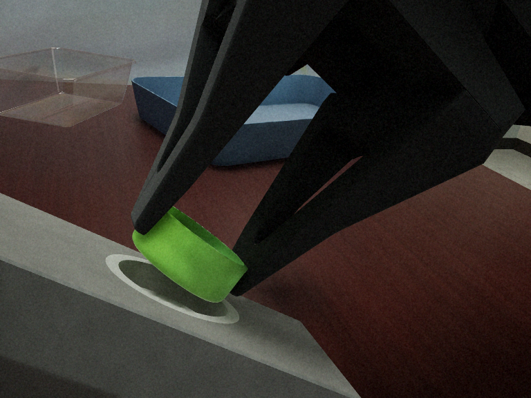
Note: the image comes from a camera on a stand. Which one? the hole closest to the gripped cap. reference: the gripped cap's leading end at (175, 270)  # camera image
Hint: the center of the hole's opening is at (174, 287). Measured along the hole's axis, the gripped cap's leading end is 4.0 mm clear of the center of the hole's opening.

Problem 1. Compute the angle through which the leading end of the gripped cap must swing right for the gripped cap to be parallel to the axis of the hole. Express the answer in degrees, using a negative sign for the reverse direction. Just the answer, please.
+11.7
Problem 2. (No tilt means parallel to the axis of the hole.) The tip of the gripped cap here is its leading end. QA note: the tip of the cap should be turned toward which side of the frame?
Right
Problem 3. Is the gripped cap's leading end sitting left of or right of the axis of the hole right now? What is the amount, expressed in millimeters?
1.8 mm left
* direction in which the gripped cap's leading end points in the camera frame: [-0.61, 0.79, -0.03]
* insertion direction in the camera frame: [-0.44, 0.90, 0.01]
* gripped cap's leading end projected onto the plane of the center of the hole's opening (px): (169, 283)
